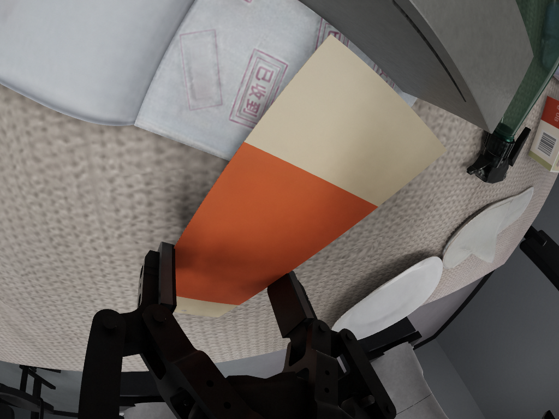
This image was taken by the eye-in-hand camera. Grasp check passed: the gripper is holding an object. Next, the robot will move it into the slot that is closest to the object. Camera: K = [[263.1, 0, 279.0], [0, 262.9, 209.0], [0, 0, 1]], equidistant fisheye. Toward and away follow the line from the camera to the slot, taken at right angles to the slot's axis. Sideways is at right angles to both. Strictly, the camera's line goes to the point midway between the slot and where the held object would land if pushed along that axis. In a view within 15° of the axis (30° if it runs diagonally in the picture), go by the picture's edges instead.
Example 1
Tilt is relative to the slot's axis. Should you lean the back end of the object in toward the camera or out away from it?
toward

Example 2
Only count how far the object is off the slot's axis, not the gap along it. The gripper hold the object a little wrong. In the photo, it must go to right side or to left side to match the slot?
Left side

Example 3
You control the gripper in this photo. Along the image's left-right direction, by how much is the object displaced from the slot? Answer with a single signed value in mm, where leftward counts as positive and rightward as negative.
-3.7 mm

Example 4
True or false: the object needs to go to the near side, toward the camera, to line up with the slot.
False

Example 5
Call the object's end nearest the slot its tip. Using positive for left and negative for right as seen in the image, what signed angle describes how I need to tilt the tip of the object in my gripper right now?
11°

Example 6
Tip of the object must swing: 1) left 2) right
1

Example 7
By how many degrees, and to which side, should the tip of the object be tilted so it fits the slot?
11° to the left
